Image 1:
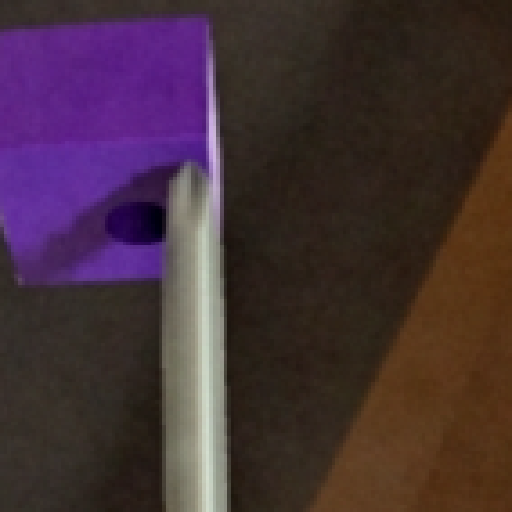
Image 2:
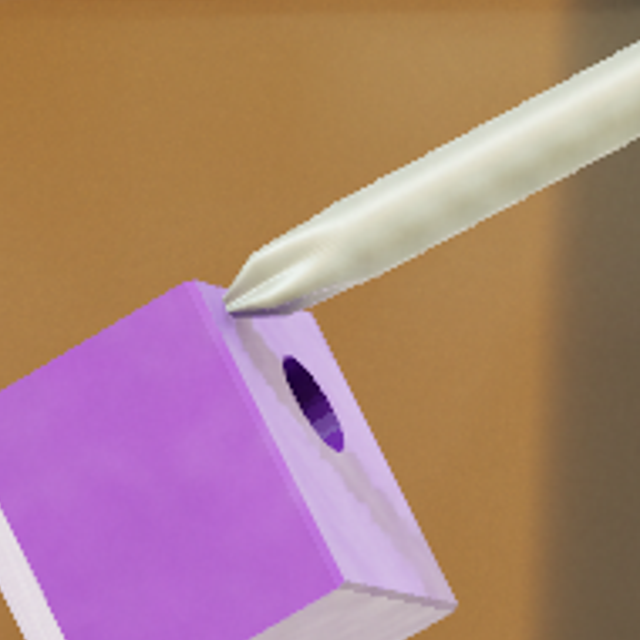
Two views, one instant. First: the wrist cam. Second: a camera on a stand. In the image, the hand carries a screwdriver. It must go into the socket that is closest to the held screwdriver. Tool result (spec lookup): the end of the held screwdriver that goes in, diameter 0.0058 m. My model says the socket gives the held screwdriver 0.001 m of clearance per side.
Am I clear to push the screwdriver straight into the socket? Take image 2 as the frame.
Not yet. Swing the screwdriver's tail end 2.5 degrees up in the image and 9.1 degrees towards the camera, pivoting on its leading end. Shift the screwdriver 9 mm down in the image and 8 mm away from the camera. Then guide it straight in.
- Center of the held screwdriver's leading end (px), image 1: (190, 164)
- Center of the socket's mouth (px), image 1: (138, 223)
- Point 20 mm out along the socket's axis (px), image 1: (134, 371)
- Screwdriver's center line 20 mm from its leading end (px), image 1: (193, 333)
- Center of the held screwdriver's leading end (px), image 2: (227, 308)
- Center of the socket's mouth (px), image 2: (314, 403)
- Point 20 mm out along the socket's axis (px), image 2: (554, 262)
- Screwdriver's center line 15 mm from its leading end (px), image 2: (418, 206)
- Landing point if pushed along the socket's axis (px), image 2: (224, 310)
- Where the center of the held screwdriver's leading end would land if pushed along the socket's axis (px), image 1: (190, 162)
